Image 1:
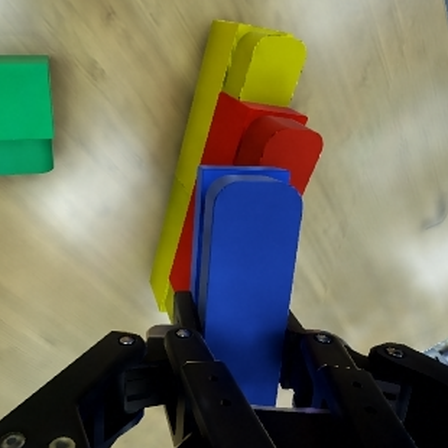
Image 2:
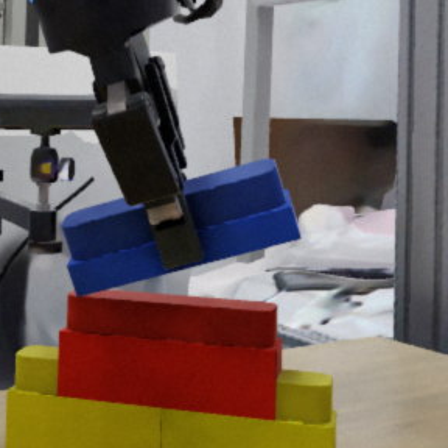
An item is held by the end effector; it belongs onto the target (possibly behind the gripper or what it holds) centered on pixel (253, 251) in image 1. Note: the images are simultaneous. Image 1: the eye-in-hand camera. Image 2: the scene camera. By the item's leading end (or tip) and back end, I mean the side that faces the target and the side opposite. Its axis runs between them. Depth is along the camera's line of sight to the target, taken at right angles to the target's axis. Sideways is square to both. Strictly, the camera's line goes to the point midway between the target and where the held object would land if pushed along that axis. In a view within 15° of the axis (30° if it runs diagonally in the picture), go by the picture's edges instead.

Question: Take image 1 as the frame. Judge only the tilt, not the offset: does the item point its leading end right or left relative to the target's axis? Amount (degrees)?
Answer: 1° right
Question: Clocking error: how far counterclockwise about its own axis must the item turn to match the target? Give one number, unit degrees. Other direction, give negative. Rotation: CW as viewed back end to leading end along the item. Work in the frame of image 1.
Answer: -8
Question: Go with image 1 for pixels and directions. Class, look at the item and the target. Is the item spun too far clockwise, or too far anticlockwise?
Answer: anticlockwise
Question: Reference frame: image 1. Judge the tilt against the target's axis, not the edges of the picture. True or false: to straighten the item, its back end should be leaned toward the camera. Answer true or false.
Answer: false
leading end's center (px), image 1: (223, 309)
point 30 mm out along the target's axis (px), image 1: (283, 288)
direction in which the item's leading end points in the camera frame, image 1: [0.07, -0.27, 0.96]
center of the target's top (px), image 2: (170, 298)
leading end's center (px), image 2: (188, 257)
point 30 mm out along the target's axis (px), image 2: (171, 247)
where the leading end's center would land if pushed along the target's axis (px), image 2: (186, 308)
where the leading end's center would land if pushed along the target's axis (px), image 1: (203, 272)
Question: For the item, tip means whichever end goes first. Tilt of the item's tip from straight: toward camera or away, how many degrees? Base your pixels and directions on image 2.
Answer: Away, 13°
